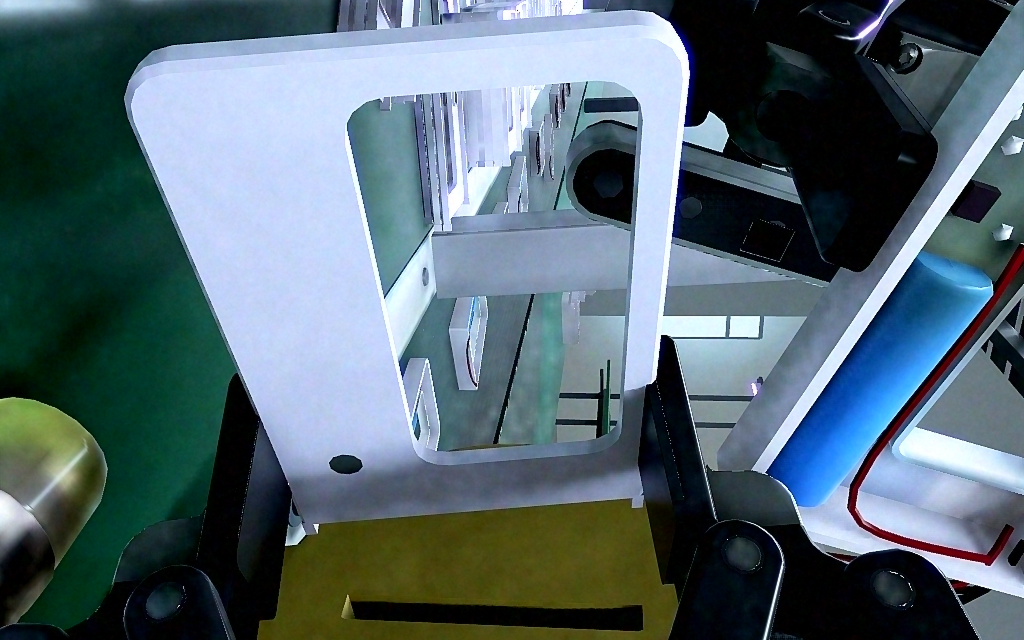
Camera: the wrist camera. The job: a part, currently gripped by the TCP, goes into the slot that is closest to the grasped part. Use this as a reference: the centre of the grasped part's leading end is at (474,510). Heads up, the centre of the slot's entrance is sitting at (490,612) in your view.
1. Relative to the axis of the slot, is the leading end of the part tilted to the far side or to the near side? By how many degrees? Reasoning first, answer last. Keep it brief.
Leading end at (474,510)
50 mm back along its center line: (447,334)
If it were straight, that would be at (442,304)
The difference has a component of 27.1 px to the near side
At about 3.6 px/mm, that's 27.1 / 3.6 = 7.5 mm
Its tail end leans asin(7.5 / 50) = 9° that way, so its leading end points to the far side
So: far side, 9 deg

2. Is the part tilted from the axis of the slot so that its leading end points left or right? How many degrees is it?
0 deg

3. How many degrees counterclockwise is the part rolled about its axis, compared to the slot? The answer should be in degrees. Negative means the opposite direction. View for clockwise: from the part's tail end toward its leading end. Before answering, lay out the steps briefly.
Across its leading end, its midline runs from (307,523) to (640,496)
Matched to the slot, that would run from (312,502) to (642,518)
So it's rolled about 9° counterclockwise
So: 9

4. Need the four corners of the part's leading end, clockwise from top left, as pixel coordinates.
(309,512), (638,485), (642,507), (306,534)

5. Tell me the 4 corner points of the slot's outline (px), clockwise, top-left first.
(347,594), (642,605), (643,631), (340,618)

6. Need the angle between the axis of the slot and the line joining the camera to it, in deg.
35 deg

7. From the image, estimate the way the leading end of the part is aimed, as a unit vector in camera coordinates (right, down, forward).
[0.05, 0.71, 0.70]

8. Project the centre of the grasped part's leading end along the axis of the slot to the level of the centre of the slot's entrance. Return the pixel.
(490,611)
